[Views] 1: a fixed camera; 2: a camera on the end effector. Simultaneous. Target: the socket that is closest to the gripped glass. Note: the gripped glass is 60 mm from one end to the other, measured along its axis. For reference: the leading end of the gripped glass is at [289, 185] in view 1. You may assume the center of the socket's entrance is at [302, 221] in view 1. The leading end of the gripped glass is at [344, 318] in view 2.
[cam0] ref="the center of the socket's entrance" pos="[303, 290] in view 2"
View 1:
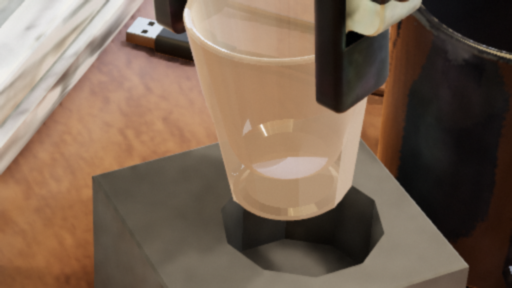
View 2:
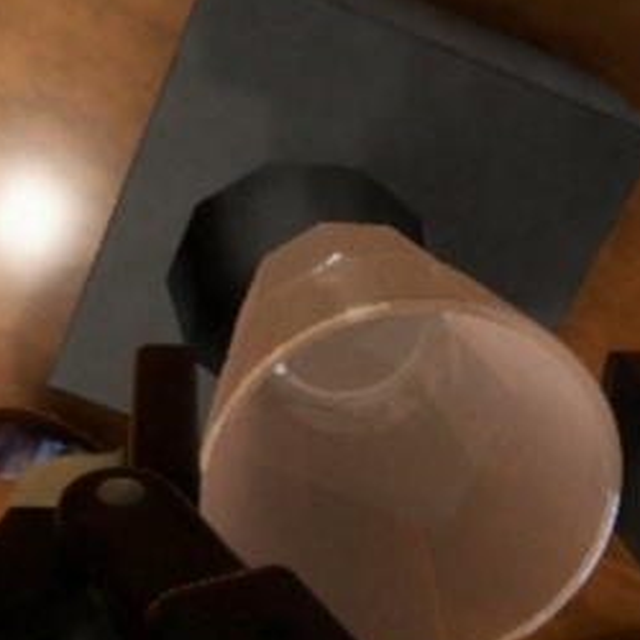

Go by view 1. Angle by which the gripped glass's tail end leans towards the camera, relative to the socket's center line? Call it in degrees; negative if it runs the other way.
-3
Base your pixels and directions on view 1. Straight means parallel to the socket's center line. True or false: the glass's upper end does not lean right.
true
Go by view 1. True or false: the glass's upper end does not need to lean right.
false
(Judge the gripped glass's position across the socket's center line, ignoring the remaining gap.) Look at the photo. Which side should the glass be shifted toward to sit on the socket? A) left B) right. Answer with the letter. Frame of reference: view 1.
B
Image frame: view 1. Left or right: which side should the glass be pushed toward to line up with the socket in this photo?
right
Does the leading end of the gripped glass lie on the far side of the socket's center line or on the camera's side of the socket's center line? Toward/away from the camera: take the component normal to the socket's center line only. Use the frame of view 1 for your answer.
Far side
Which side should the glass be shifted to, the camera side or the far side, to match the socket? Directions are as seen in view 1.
The camera side, 5.5 mm.
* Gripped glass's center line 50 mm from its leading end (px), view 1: [283, 38]
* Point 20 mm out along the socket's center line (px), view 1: [306, 167]
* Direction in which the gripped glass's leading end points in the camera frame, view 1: [0.04, 0.81, 0.58]
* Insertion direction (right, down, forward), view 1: [-0.04, 0.78, 0.62]
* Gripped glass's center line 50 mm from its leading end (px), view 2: [396, 461]
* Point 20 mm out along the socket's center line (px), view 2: [304, 336]
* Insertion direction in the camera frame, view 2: [0.04, -0.37, 0.93]
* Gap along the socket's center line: 8.7 mm
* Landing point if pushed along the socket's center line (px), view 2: [342, 299]
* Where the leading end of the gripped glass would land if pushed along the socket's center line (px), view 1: [288, 208]
